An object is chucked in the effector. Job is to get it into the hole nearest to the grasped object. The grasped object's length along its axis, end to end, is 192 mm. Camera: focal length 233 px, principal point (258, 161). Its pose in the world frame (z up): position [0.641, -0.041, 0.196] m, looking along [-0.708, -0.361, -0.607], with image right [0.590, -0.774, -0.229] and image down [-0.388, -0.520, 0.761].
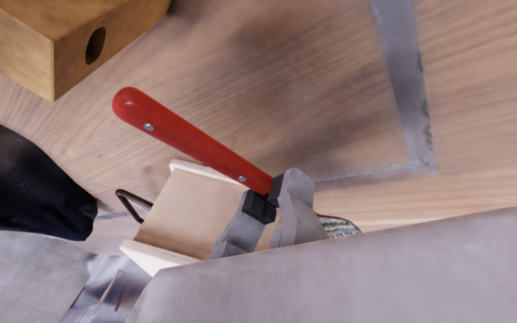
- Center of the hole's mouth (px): (95, 46)
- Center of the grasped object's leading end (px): (115, 96)
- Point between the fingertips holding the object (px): (277, 183)
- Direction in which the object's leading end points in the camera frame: [-0.76, -0.50, -0.42]
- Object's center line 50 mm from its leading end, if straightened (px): (218, 160)
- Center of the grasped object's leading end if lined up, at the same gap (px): (135, 73)
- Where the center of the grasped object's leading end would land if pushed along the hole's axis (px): (71, 68)
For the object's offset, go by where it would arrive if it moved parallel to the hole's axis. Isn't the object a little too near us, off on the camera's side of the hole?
Yes
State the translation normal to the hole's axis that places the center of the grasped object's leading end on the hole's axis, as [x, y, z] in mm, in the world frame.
[2.8, 0.0, -13.7]
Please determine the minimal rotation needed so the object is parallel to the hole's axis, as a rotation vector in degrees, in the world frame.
[-3, 0, 3]
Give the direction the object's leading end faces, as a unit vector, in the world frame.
[0.05, 1.00, 0.05]
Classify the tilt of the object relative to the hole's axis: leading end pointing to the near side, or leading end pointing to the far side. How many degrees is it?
Near side, 4°
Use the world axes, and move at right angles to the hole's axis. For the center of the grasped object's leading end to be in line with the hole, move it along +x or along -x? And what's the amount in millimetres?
+x, 2.8 mm
